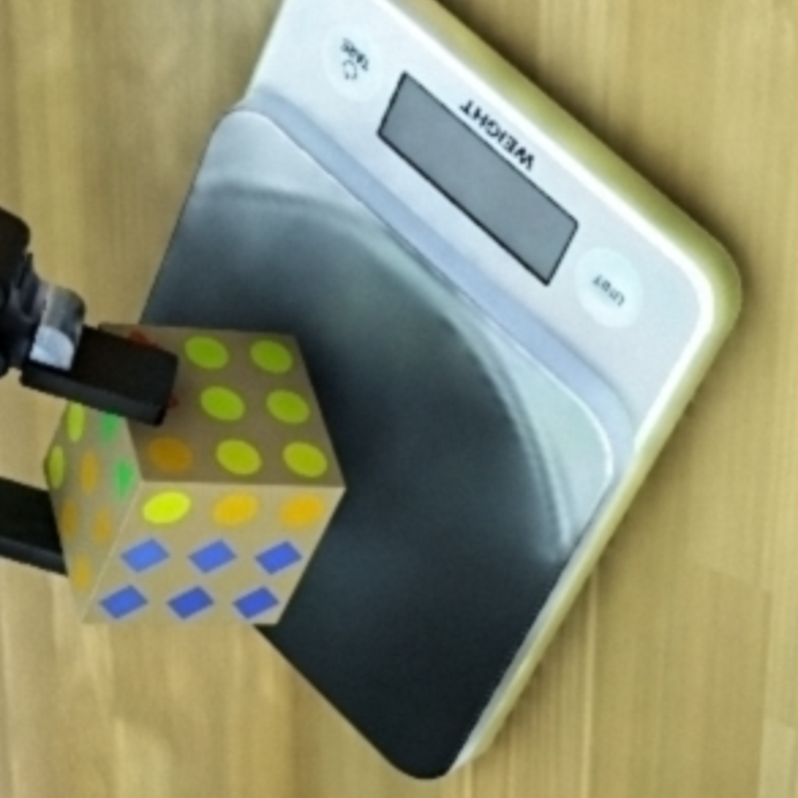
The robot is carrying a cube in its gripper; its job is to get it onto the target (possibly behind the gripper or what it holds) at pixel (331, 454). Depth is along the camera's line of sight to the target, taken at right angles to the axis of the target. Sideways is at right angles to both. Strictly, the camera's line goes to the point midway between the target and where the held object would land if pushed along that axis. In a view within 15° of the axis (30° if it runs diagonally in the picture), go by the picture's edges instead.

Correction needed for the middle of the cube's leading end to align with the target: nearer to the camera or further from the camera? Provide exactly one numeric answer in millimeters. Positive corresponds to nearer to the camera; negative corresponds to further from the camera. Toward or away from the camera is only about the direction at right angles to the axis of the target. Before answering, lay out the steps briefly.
Leading end at (286, 478), target at (331, 454)
Gap along the axis ≈ 17.0 mm
Pushed straight on, it lands at (328, 455)
Its miss has a component of 3.3 px further from the camera
Scale that way ≈ 2.39 px/mm
Offset = 3.3 / 2.39 = 1.4 mm
Final answer: 1.4

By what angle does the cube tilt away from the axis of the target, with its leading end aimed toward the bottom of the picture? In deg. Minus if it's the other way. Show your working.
Leading end at (286, 478)
50 mm back along its center line: (109, 473)
If it were straight, that would be at (152, 552)
The difference has a component of 91.0 px toward the top of the picture
At about 3.88 px/mm, that's 91.0 / 3.88 = 23.5 mm
Its back end leans asin(23.5 / 50) = 28° that way, so its leading end points toward the bottom of the picture
Final answer: 28

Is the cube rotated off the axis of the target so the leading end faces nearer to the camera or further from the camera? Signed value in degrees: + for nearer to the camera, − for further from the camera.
13
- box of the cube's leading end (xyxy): [231, 333, 347, 624]
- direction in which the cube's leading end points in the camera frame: [0.87, 0.08, 0.49]
